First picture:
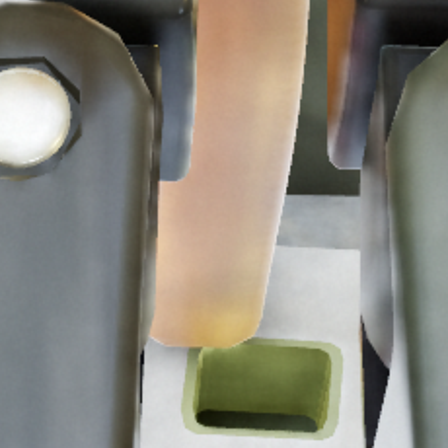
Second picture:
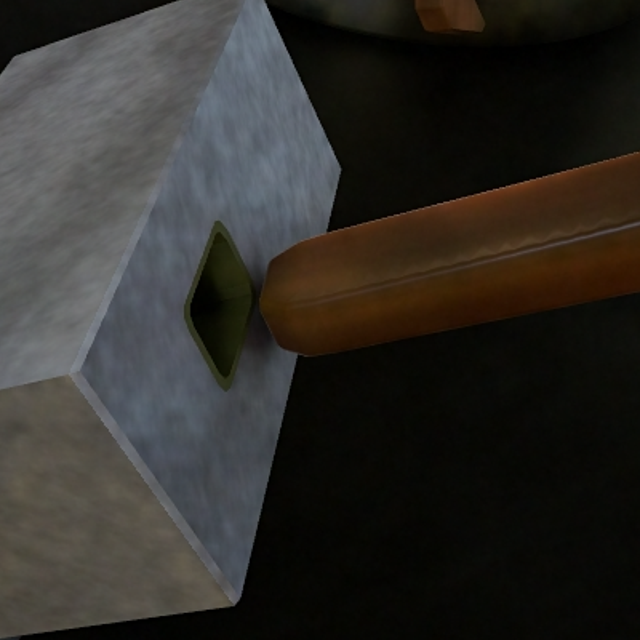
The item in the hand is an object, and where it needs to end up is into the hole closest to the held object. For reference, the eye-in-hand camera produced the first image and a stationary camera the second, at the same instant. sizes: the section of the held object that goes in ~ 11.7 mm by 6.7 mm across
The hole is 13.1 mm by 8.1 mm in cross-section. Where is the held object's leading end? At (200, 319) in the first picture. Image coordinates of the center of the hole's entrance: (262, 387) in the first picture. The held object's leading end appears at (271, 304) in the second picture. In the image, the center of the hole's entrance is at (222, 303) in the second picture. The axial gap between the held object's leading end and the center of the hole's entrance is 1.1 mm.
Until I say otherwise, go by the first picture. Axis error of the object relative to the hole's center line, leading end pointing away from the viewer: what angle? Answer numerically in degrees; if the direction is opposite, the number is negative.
-1
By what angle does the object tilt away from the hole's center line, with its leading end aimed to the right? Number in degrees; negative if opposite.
0
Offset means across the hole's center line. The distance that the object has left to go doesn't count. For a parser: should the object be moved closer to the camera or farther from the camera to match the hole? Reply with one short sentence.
It should be moved closer to the camera.
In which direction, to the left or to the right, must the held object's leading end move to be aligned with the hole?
right
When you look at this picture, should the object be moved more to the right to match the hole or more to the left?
right
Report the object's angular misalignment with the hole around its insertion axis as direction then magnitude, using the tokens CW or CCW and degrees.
CCW 2
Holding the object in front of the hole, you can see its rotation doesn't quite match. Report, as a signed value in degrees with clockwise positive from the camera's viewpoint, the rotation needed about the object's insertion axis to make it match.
+2 degrees
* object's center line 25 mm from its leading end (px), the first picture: (210, 210)
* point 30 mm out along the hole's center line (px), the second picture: (552, 224)
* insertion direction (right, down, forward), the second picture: [-0.92, 0.21, 0.32]
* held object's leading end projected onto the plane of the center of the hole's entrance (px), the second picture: (261, 307)
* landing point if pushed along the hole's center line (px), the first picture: (200, 323)
